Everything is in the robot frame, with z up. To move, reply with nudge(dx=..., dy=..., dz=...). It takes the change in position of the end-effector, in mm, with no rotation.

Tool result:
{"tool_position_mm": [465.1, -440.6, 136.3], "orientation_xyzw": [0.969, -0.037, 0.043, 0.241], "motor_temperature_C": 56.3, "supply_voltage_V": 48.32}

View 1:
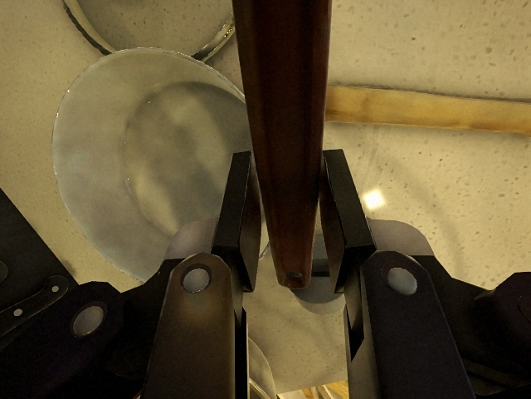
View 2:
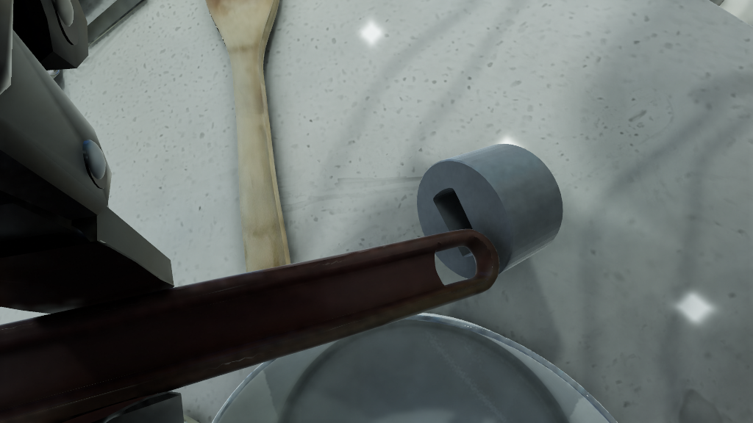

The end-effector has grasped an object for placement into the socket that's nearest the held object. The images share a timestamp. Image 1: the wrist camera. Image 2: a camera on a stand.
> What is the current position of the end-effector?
[465.1, -440.6, 136.3]
